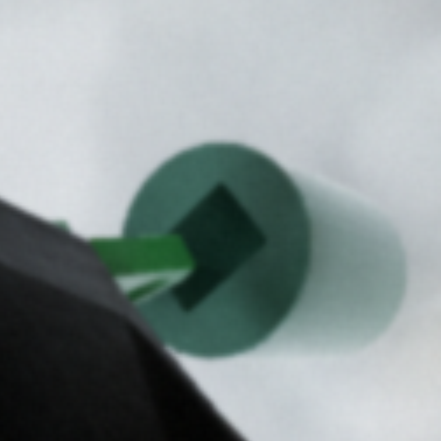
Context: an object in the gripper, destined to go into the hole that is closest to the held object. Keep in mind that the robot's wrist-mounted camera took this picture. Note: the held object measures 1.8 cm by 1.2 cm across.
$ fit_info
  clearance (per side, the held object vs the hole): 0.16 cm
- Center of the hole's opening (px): (203, 247)
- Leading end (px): (158, 273)
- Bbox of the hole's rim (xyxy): [146, 180, 269, 314]
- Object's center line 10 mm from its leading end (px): (128, 277)
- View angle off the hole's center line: 33 degrees
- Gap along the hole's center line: 14.7 mm
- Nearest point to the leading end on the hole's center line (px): (157, 238)
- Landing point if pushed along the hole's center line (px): (204, 280)
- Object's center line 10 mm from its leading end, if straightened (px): (122, 267)
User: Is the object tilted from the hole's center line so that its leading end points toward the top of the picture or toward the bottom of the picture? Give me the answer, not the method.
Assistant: Up
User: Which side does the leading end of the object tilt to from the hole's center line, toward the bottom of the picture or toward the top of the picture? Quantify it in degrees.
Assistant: Up, 7 degrees
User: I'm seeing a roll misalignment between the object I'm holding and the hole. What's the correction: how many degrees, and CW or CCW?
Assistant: 13° CCW
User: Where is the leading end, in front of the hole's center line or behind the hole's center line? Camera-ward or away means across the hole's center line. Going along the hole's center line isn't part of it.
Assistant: In front
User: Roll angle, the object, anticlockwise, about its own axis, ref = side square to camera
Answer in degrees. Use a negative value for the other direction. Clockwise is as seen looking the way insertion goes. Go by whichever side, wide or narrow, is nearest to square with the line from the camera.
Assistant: 20
